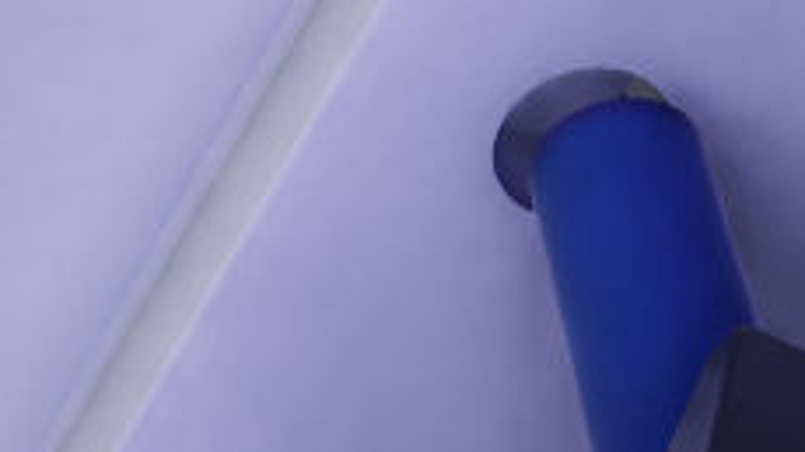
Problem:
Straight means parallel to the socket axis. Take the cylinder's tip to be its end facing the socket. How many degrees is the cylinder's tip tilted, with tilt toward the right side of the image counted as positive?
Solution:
4°
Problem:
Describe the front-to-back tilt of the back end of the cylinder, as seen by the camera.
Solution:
Leaning away from the camera
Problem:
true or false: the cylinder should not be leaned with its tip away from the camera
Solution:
false
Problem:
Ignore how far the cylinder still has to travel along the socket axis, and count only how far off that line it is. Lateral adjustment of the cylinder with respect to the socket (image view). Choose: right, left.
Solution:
Left
